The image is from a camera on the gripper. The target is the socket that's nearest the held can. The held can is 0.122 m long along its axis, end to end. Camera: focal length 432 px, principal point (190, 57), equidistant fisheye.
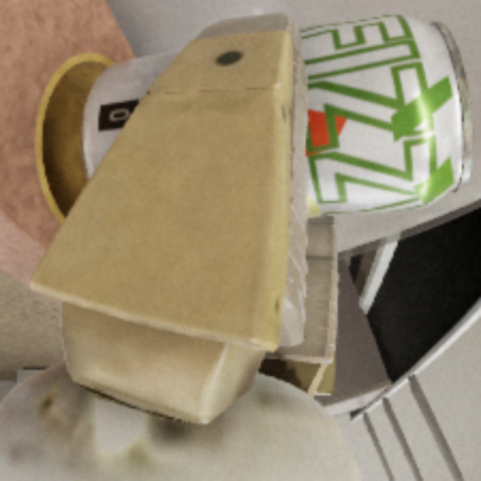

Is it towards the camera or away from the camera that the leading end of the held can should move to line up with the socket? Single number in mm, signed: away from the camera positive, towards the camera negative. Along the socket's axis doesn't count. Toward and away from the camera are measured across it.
-3.5
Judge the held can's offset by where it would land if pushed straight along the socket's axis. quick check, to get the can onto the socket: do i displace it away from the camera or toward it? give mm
toward the camera, 3.5 mm
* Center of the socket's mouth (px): (102, 148)
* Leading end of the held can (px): (115, 147)
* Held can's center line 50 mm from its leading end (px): (239, 134)
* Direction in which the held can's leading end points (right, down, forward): [-0.92, 0.17, 0.36]
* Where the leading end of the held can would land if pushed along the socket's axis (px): (107, 147)
